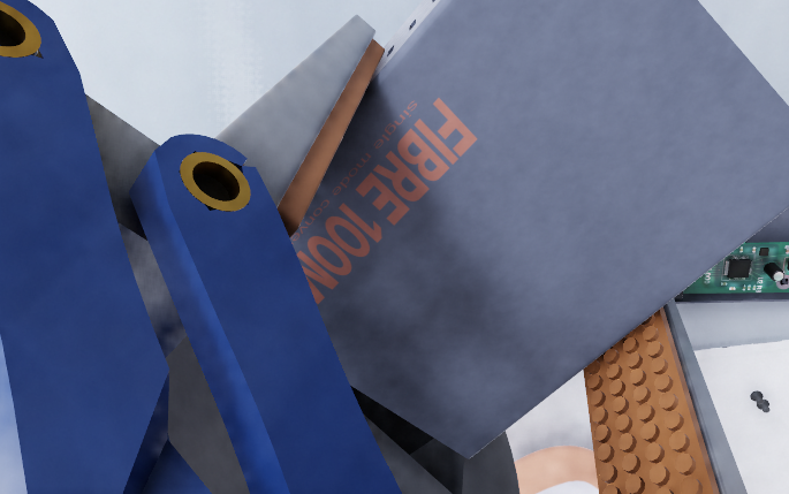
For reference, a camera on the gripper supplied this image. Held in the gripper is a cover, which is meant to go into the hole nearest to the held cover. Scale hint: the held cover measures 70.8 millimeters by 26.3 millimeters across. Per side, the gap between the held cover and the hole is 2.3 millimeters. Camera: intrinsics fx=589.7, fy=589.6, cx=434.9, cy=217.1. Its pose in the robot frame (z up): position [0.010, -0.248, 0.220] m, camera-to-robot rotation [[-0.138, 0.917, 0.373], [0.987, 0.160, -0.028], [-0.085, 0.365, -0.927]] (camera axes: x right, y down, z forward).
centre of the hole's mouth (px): (365, 363)
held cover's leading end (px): (353, 342)
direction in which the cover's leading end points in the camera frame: [-0.67, 0.67, 0.32]
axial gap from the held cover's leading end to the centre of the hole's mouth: 10 mm
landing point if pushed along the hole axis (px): (323, 365)

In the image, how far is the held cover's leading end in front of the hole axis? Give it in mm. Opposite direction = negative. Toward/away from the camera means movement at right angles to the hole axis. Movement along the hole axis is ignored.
+15

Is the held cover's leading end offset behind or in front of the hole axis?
in front

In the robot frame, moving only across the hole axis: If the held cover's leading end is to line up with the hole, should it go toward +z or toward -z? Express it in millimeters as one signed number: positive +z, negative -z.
-12

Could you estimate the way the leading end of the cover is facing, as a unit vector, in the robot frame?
[0.83, -0.56, 0.00]

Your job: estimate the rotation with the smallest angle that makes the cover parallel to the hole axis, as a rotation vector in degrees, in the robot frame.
[0, 0, -5]

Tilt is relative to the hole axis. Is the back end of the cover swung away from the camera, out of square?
No

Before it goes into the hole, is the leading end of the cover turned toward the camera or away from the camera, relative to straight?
away

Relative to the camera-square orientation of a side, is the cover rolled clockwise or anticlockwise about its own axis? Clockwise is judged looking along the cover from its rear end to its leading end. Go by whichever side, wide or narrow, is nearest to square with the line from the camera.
anticlockwise

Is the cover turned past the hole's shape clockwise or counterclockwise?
counterclockwise

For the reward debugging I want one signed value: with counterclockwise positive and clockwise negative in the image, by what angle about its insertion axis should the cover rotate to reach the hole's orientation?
-8°
